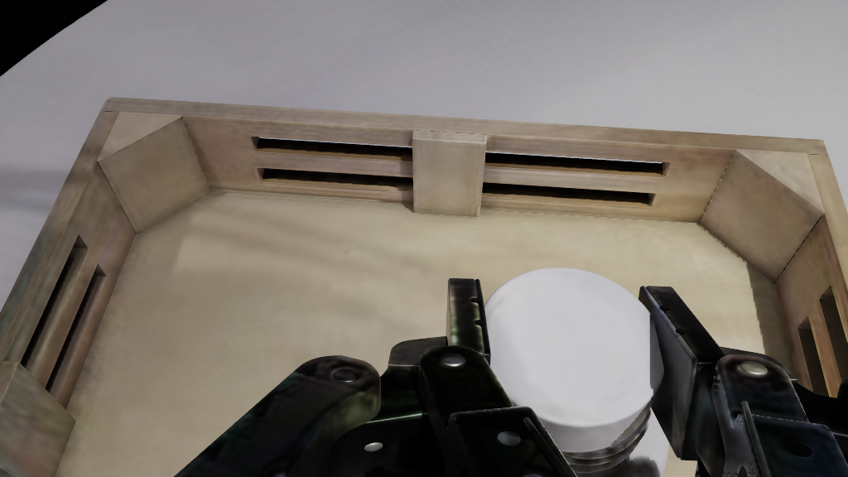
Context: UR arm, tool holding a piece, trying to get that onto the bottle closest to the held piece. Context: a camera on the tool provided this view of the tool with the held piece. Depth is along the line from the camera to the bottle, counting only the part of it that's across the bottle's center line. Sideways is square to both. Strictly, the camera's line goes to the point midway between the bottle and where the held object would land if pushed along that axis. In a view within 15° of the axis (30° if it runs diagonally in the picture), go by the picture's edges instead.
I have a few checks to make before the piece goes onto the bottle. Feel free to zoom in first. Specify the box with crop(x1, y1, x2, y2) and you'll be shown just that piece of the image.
crop(380, 47, 810, 477)
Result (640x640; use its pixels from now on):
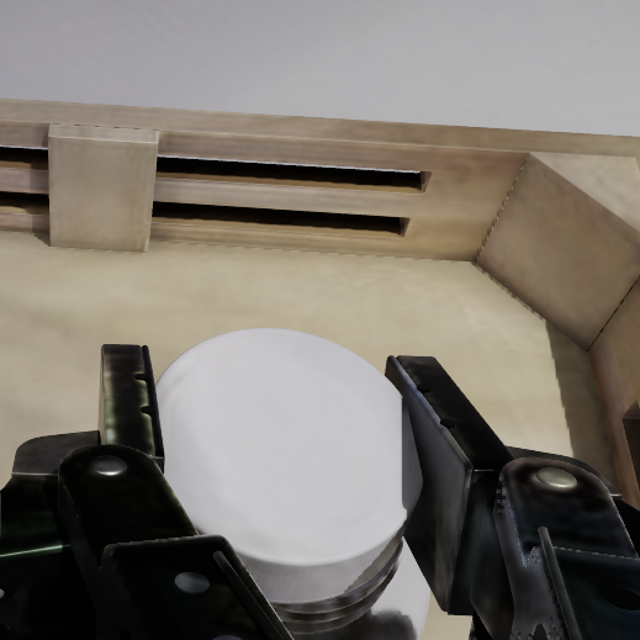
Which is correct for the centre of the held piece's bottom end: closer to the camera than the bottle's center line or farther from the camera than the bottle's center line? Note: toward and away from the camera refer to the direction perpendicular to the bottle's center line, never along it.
closer
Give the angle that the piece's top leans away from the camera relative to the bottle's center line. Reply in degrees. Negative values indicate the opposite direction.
5
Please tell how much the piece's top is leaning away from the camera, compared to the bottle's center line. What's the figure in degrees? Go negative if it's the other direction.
5
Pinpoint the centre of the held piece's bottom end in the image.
(270, 477)
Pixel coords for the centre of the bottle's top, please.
(303, 500)
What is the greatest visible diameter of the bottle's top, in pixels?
217
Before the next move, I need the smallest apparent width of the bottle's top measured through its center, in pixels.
184
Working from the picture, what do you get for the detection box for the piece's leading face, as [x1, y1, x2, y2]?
[136, 368, 408, 605]
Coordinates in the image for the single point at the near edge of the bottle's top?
(269, 593)
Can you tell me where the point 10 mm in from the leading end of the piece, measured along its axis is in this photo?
(282, 440)
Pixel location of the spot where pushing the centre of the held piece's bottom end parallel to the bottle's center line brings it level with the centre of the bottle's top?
(252, 533)
